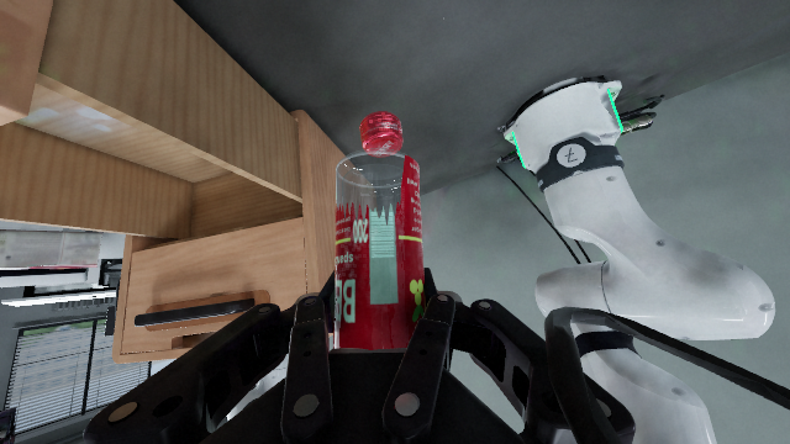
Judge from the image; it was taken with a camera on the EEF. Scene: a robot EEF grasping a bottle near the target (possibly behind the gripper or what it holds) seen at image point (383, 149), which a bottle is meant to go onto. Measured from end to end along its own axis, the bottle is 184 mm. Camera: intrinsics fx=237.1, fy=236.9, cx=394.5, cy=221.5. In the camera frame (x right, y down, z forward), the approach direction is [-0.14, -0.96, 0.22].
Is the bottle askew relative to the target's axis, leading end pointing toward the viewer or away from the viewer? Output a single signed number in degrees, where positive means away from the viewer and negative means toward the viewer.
0
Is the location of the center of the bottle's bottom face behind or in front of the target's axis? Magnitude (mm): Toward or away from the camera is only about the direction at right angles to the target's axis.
1.6 mm behind
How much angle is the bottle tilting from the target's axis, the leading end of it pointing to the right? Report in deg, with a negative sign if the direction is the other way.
+6
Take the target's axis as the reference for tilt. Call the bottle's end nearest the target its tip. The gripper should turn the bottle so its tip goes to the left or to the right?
So the tip goes to the left.
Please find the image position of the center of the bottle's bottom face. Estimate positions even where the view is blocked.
(377, 166)
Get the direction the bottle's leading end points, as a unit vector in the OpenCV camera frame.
[-0.03, -0.97, 0.23]
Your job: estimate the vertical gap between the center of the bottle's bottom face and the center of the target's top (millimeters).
11.1
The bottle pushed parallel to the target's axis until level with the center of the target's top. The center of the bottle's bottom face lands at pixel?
(375, 151)
